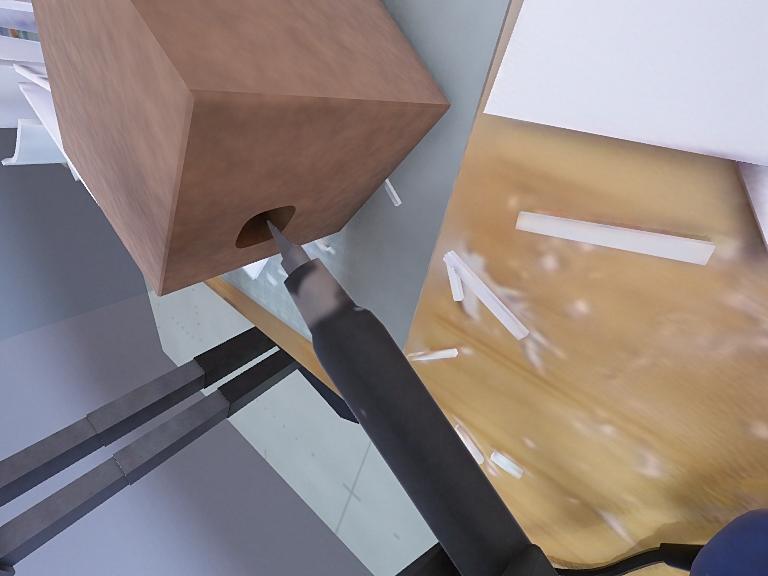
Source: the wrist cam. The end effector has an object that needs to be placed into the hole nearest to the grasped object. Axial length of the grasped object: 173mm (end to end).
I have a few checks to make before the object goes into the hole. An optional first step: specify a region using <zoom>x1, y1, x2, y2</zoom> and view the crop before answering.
<zoom>170, 90, 450, 370</zoom>
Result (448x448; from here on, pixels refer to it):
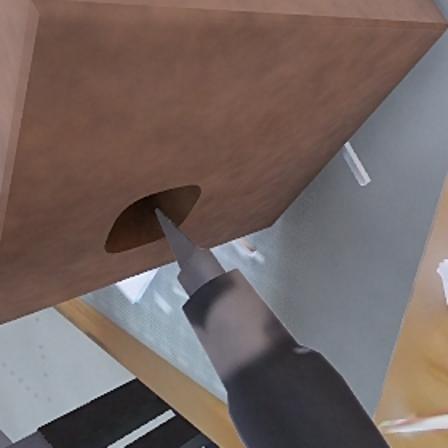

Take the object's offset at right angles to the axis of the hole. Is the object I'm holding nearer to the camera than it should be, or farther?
It's nearer than it should be.

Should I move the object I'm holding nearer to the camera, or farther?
I should move it farther.

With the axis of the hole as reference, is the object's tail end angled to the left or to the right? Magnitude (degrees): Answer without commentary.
right, 0.6°

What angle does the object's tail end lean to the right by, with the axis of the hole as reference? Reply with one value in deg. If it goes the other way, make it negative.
0.6

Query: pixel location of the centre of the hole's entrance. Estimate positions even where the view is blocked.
x=153, y=220

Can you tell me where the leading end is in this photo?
x=156, y=209

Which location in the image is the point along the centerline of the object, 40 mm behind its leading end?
x=289, y=408

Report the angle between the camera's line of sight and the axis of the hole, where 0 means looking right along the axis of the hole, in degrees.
68.9°

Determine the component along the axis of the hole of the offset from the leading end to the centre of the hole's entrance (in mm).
1 mm

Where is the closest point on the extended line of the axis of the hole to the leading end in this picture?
x=156, y=225

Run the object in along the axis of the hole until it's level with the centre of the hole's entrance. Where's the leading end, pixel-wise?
x=152, y=204
